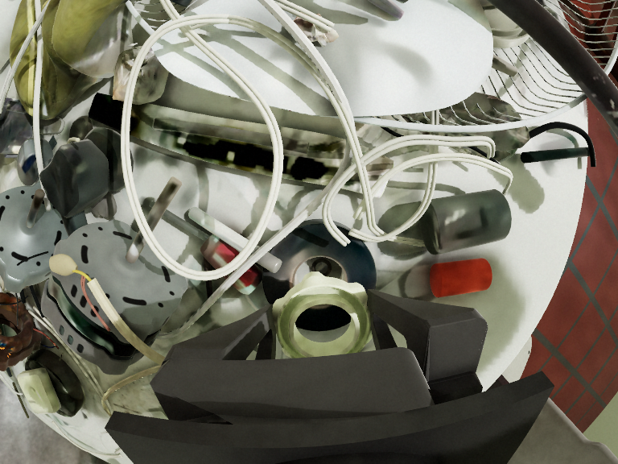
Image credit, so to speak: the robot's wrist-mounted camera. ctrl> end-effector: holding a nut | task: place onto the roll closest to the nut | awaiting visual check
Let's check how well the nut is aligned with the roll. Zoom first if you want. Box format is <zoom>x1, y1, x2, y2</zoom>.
<zoom>210, 180, 410, 380</zoom>
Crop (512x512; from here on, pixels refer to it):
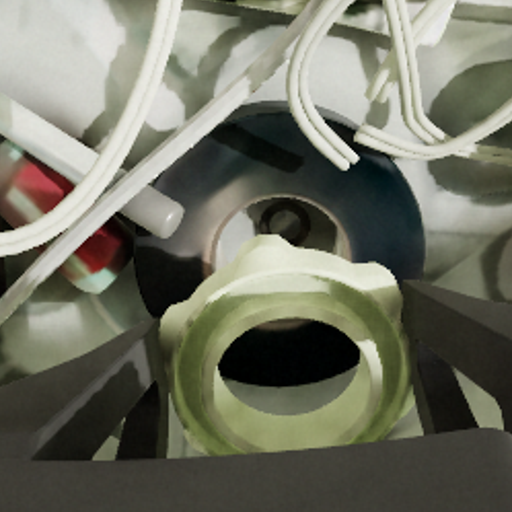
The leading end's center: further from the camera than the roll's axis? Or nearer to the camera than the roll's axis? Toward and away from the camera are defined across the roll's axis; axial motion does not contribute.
further
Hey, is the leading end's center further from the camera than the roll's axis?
yes
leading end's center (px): (288, 354)
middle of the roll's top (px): (281, 260)
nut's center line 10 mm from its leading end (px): (290, 377)
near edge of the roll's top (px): (267, 112)
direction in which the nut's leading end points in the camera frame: [0.00, -0.20, 0.98]
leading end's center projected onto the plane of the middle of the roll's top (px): (281, 279)
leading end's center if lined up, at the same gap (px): (287, 331)
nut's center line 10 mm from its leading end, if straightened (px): (290, 377)
